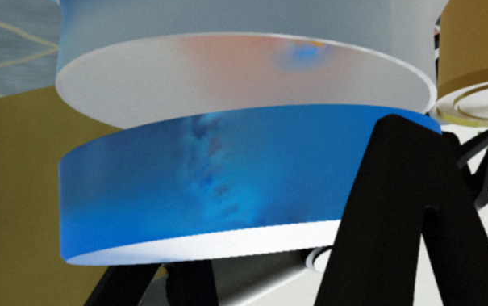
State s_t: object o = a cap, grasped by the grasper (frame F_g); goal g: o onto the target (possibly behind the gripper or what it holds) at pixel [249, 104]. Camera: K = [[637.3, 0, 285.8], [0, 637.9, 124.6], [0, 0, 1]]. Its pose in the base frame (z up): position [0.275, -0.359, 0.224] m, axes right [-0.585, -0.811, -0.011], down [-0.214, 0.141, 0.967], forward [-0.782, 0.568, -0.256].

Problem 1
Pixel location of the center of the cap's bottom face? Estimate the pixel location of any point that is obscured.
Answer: (253,158)
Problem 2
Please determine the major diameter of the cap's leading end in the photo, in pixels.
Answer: 382 px
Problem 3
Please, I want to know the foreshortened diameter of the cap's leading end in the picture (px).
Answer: 78 px
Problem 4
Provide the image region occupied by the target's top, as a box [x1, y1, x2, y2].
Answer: [55, 32, 436, 145]
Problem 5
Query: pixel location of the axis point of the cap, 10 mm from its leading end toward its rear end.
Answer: (258,205)
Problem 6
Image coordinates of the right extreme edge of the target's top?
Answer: (430,109)
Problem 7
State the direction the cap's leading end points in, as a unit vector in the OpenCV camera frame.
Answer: [-0.11, -0.96, 0.24]
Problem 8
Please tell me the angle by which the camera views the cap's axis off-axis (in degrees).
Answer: 79°
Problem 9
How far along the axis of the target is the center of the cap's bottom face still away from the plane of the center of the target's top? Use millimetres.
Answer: 8.1 mm
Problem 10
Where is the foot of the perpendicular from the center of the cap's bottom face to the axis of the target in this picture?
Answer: (248,145)
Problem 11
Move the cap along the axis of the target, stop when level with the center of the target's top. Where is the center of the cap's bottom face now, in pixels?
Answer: (254,121)
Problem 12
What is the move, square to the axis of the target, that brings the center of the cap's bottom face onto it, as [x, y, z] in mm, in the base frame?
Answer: [10.2, -6.7, 0.0]
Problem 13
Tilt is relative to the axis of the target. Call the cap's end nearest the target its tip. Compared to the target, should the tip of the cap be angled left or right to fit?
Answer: Right.
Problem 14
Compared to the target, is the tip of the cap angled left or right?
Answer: Left.
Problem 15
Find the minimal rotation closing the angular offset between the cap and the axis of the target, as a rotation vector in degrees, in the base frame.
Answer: [-5, 5, 0]
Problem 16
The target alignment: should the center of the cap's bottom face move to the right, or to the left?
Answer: left
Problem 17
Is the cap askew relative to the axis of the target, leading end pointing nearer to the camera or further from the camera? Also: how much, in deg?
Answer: 0°
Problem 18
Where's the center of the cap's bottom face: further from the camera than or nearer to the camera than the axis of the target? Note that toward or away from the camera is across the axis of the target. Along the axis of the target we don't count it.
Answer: further
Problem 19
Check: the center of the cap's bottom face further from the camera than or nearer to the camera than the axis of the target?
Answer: further
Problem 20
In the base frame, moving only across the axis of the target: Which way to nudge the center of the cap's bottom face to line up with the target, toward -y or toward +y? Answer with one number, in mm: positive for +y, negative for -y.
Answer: -6.7
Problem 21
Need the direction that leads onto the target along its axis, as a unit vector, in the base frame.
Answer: [0.00, 0.00, -1.00]
